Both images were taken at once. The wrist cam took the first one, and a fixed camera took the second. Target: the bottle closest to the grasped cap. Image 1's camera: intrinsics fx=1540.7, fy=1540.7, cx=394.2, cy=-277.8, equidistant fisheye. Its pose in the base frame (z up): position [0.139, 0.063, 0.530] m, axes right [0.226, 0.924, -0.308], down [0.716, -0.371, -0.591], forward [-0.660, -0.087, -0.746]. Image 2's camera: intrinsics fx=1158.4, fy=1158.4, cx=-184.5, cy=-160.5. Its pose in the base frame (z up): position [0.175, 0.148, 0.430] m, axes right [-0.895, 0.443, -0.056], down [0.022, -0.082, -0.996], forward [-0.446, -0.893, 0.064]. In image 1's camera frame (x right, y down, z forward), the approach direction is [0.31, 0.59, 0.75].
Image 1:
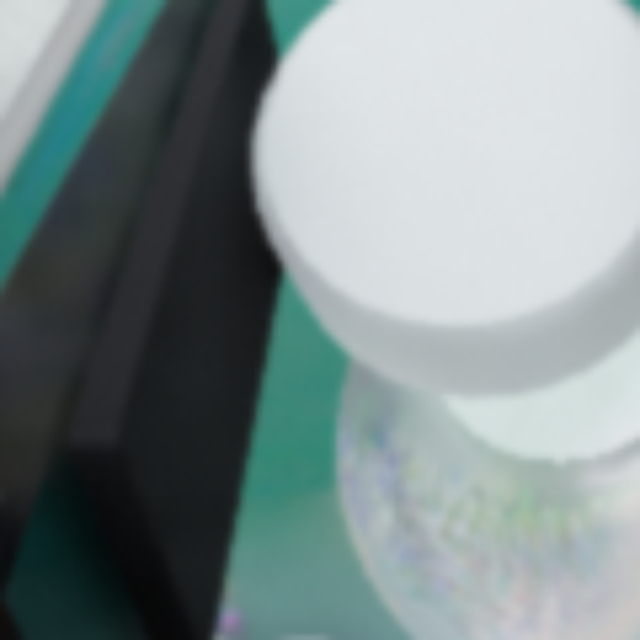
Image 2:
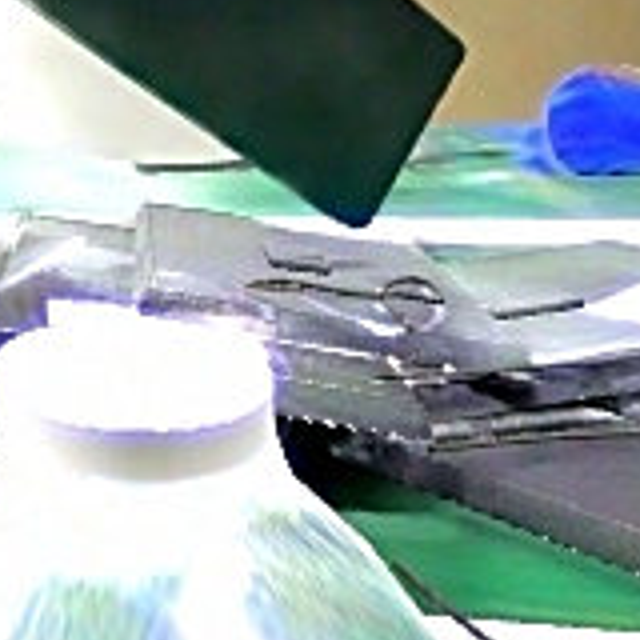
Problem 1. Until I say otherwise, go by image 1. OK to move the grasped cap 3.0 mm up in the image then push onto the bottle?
No. That move goes the wrong way. Tilt the grasped cap's upper end 8° left, pivoting on its lower end. Move the grasped cap 3.0 mm down in the image. Then push it straight on.
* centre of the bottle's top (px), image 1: [564, 320]
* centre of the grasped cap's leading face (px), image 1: [489, 206]
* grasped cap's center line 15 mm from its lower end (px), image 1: [467, 140]
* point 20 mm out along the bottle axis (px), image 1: [518, 264]
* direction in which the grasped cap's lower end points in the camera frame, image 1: [0.17, 0.62, 0.76]
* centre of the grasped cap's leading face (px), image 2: [131, 110]
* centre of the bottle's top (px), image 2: [127, 369]
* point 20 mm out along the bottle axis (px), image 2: [114, 186]
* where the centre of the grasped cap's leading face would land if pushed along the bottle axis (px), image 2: [150, 363]
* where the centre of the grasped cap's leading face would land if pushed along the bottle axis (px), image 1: [558, 293]
